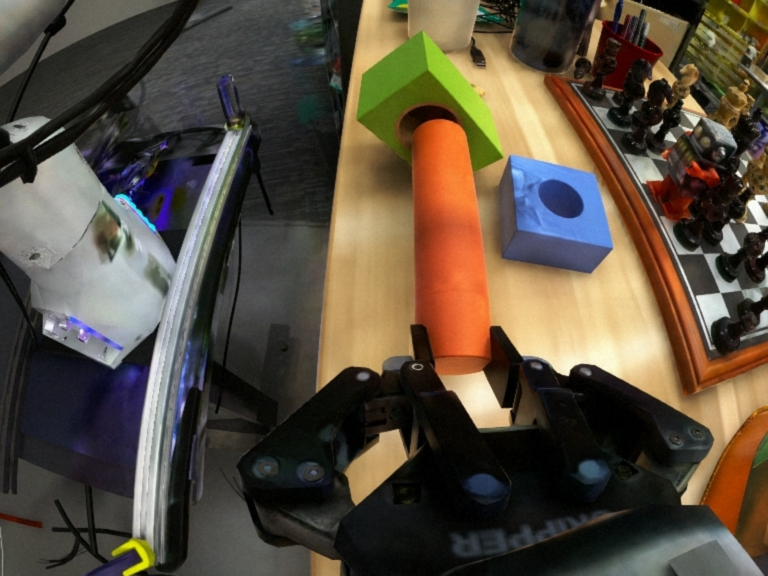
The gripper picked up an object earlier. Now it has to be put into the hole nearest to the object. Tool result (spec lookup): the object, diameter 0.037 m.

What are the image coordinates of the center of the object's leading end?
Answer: (439, 140)
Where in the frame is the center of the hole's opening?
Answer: (429, 129)
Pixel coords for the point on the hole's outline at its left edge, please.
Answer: (398, 133)
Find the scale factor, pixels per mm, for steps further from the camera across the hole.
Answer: 1.2
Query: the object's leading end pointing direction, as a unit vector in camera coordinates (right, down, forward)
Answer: [0.03, -0.90, 0.44]
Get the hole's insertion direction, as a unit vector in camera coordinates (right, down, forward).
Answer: [0.02, -0.89, 0.46]
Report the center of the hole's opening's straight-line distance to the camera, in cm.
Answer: 25.3 cm
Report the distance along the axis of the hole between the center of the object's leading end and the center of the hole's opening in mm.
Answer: 5.8 mm
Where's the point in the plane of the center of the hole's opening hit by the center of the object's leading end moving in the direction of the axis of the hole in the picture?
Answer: (438, 134)
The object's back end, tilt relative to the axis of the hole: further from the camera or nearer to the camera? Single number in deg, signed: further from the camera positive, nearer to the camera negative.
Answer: 1
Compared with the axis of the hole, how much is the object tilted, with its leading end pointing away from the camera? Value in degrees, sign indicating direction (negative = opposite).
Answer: -1
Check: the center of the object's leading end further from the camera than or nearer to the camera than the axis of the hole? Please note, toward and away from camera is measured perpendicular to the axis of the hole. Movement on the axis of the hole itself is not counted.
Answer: Further
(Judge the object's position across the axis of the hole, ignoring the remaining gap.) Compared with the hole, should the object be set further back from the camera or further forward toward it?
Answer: Further forward
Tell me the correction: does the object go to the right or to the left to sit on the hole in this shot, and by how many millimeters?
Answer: To the left, 5.7 millimeters
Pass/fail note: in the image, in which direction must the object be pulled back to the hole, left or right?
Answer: Left
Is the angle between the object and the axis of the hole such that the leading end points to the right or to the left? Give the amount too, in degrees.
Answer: 1° right
